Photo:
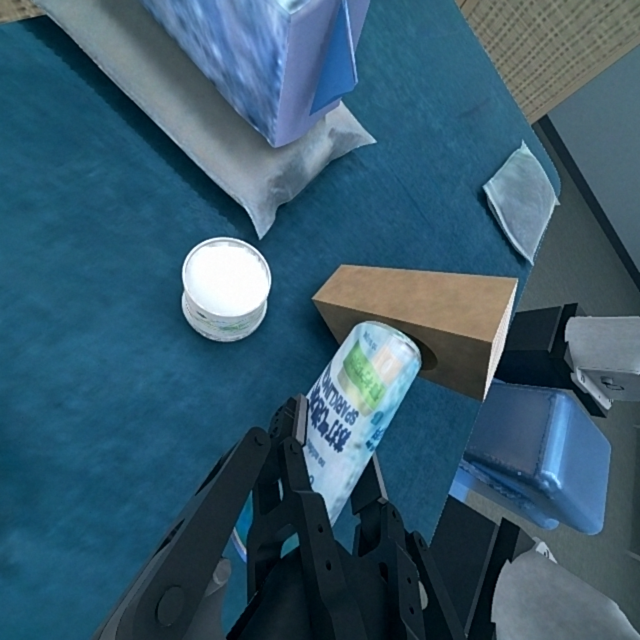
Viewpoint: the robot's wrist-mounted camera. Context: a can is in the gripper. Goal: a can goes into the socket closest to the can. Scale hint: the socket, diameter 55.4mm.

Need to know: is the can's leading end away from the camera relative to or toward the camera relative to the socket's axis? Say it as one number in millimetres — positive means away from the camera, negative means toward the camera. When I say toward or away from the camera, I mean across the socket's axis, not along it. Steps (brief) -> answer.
Leading end at (389,340), socket at (403,350)
Gap along the axis ≈ 11.7 mm
Pushed straight in, it lands at (396,329)
Its miss has a component of 14.7 px toward the camera
Scale that way ≈ 0.59 px/mm
Offset = 14.7 / 0.59 = 24.9 mm
Answer: -24.9
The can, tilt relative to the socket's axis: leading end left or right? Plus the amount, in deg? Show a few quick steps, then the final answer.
Leading end at (389,340)
50 mm back along its center line: (354,396)
If it were straight, that would be at (354,395)
The difference has a component of 0.2 px left
At about 1.52 px/mm, that's 0.2 / 1.52 = 0.1 mm
Its back end leans asin(0.1 / 50) = 0° that way
Answer: 0°
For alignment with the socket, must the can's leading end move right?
yes
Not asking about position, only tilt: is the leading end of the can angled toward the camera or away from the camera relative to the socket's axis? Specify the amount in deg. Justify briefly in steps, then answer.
If it were straight, the can would be seen about 63° from end-on
It's seen about 68° from end-on
Its back end leans 68 - 63 = 5° away from the camera, so its leading end points toward the camera
Answer: toward, 5°
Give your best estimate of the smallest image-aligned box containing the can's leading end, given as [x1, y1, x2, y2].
[361, 319, 421, 359]
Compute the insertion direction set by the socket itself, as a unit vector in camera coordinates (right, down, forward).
[0.59, -0.72, 0.37]
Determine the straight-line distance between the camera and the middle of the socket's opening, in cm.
20.6 cm
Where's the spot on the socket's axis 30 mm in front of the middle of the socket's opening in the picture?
(387,378)
